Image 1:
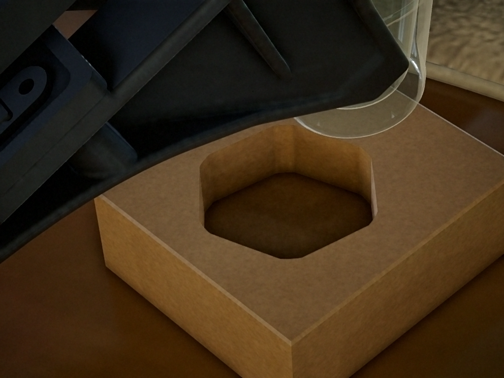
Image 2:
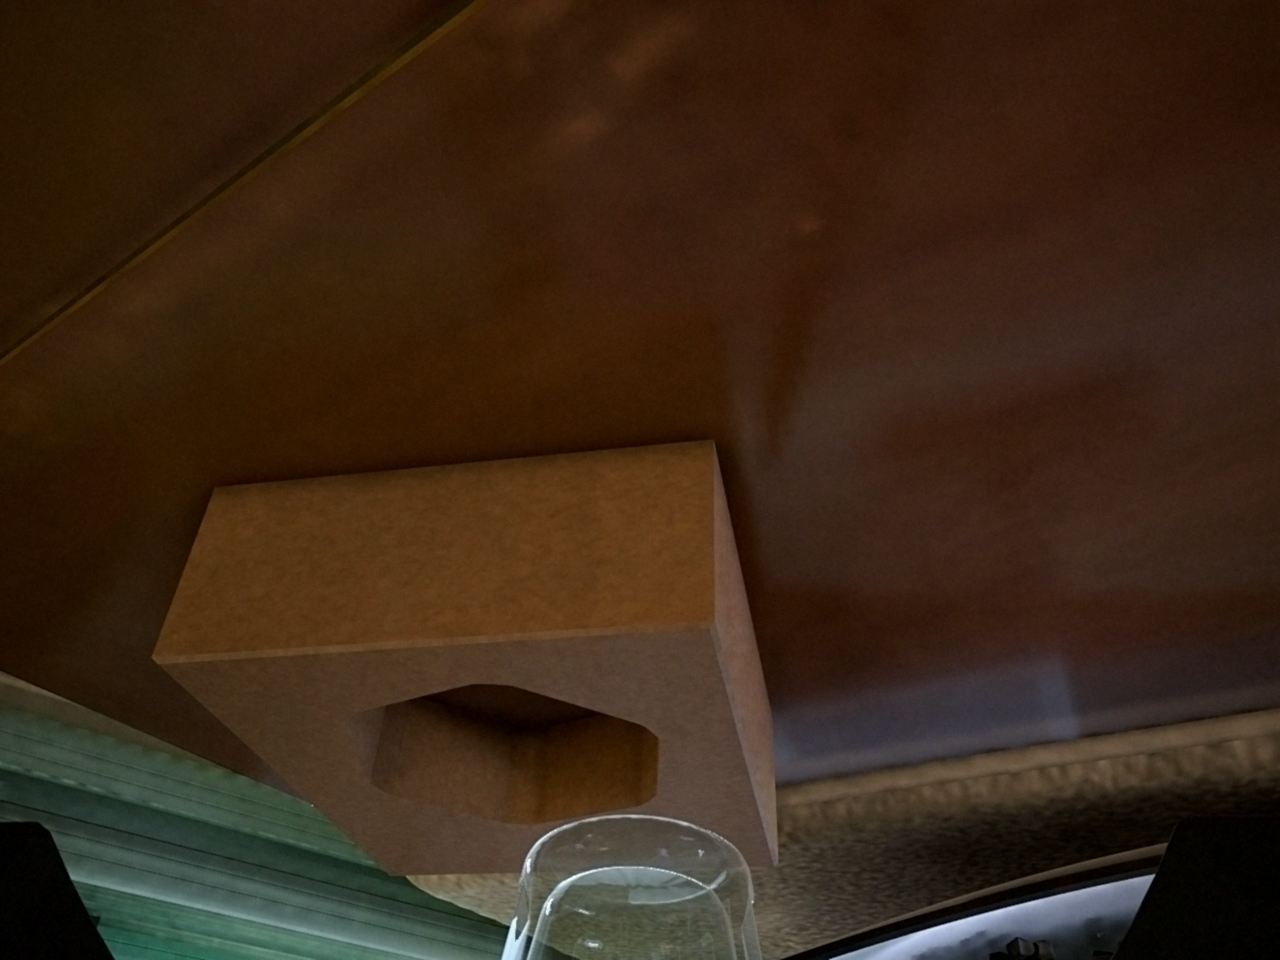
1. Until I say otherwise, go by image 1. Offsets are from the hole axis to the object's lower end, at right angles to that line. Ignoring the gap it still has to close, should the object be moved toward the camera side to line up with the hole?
Yes

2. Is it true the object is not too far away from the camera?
No

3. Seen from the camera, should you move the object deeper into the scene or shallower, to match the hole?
Shallower

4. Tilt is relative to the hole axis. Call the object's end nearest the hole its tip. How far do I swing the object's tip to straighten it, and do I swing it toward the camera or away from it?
4°, toward the camera

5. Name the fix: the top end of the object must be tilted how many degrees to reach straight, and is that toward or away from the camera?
4 degrees away from the camera

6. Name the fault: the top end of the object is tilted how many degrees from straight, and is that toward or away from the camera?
4 degrees toward the camera

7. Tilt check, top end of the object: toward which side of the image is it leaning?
Left

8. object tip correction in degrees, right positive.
-5

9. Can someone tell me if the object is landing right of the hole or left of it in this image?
It's landing right of it.
